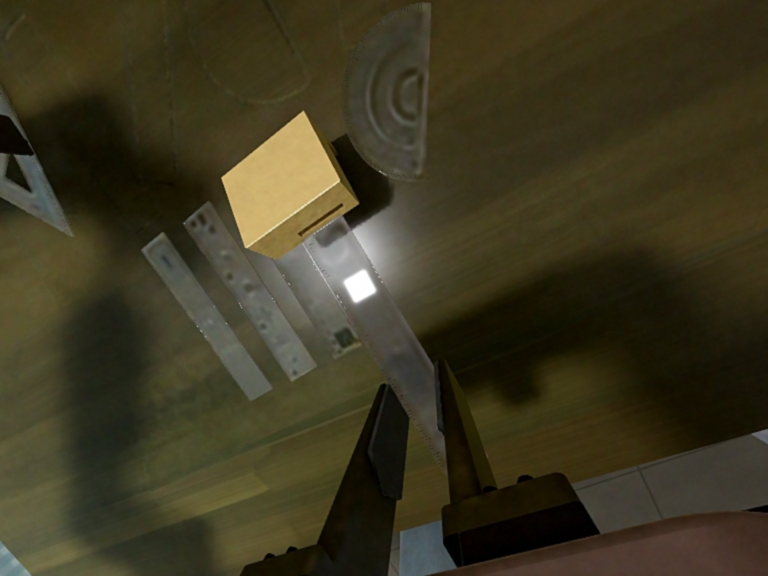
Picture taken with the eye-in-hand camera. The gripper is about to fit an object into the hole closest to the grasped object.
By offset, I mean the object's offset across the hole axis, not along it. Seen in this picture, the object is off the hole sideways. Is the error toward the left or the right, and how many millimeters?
Toward the left, 1.6 mm
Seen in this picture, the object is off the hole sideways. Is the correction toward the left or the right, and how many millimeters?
Toward the right, 1.6 mm
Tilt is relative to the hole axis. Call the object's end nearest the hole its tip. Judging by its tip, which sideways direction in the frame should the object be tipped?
Right
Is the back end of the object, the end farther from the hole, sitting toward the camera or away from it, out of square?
Away from it
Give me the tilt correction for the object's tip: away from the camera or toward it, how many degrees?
Away from the camera, 19°
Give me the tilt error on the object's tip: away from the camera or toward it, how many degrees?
Toward the camera, 19°
